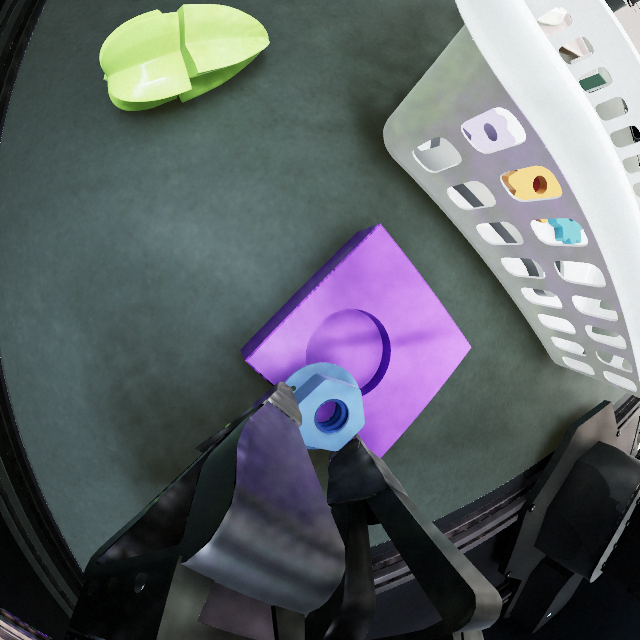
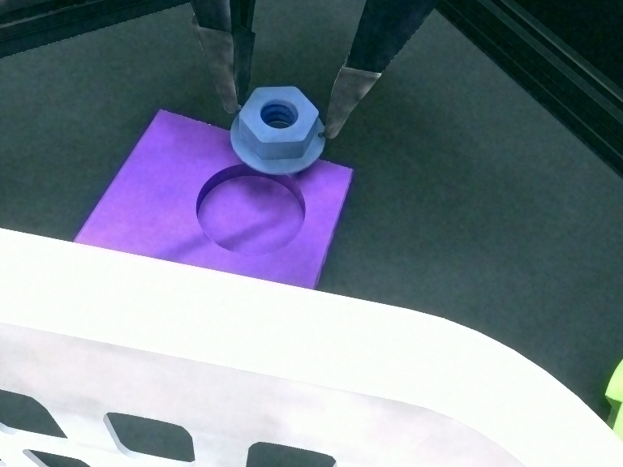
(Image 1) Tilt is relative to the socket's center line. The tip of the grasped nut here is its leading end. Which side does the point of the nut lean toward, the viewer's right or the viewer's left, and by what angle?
The viewer's left, 2.8°
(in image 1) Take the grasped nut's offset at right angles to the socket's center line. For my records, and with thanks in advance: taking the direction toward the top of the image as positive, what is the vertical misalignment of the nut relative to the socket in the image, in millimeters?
-16 mm
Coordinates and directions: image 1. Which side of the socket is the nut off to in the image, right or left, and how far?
Left, 18 mm
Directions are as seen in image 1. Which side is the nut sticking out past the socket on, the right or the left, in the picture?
left
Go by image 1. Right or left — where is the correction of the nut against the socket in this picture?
Right
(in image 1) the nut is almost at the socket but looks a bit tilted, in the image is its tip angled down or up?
its tip is angled down.
